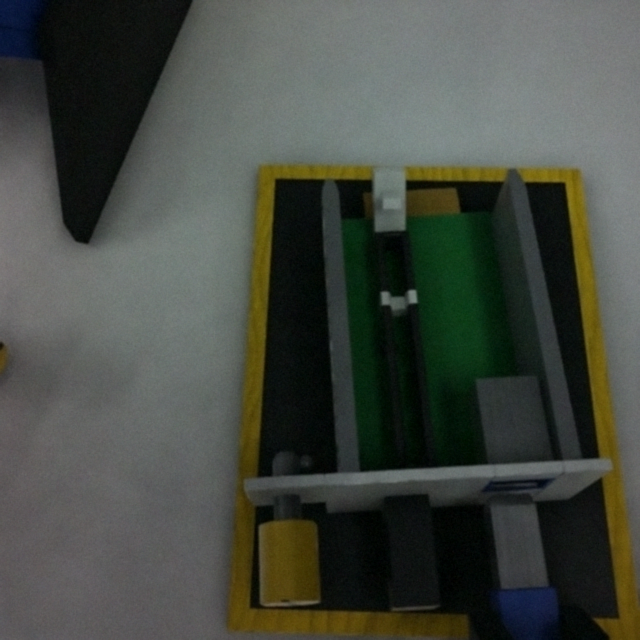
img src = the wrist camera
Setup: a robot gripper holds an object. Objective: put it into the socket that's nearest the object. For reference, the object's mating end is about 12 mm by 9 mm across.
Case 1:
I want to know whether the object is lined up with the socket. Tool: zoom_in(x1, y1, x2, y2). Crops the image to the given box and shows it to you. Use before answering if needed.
zoom_in(370, 390, 620, 640)
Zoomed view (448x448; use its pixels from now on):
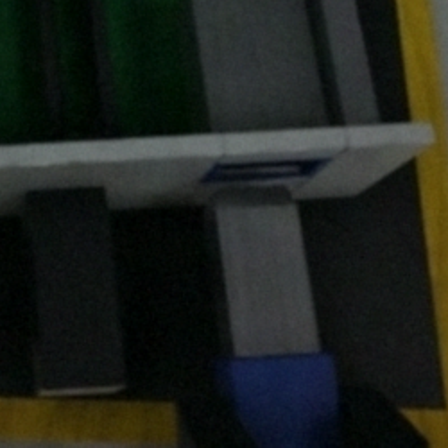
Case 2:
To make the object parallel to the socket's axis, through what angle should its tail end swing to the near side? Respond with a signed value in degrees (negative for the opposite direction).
4
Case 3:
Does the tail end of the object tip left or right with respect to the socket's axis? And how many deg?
1° left
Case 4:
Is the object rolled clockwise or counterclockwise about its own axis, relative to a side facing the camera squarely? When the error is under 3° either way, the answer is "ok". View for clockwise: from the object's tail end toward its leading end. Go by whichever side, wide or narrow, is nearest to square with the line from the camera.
clockwise
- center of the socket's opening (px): [264, 170]
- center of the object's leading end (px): [246, 189]
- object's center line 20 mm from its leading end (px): [267, 333]
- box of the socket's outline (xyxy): [212, 160, 320, 180]
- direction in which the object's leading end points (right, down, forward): [-0.06, -0.93, 0.36]
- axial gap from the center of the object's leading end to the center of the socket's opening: 2.4 mm
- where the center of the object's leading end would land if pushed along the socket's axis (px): [243, 173]
